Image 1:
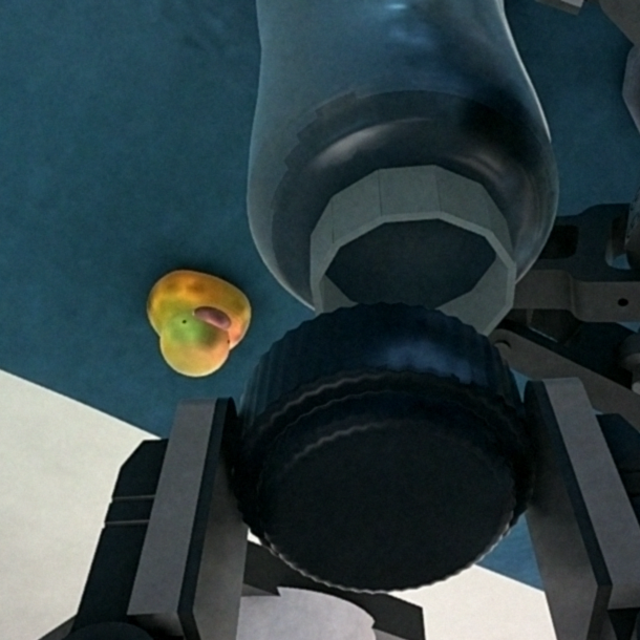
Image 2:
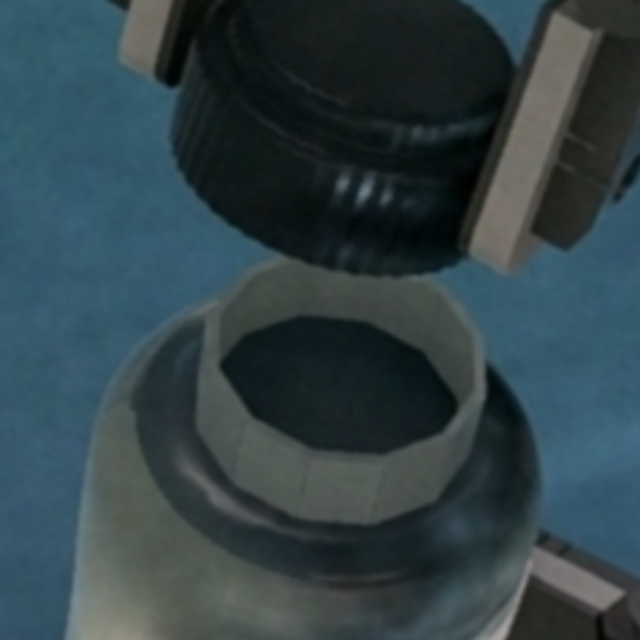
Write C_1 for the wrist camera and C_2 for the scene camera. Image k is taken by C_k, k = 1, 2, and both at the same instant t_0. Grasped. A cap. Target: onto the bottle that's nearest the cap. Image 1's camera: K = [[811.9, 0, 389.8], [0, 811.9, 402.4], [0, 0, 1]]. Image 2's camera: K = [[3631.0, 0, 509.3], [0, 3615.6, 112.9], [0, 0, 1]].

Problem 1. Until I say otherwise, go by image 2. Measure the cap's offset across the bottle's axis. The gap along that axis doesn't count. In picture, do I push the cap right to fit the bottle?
Yes
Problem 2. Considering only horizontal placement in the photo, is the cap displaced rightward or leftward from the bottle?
It's displaced leftward.
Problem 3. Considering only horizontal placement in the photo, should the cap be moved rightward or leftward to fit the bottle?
It should be moved rightward.
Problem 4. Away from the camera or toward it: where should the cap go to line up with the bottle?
Toward it
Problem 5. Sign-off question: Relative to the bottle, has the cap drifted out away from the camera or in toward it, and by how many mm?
Out away from the camera, 4 mm
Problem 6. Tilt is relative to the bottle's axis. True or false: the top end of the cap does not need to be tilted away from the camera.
True
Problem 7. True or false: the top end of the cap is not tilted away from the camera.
False
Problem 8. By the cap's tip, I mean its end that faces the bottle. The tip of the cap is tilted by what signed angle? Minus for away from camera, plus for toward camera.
+11°
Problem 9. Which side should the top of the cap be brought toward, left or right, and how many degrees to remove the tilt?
Left, 4°
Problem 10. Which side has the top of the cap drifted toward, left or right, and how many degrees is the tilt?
Right, 4°
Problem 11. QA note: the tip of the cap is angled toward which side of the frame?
Left
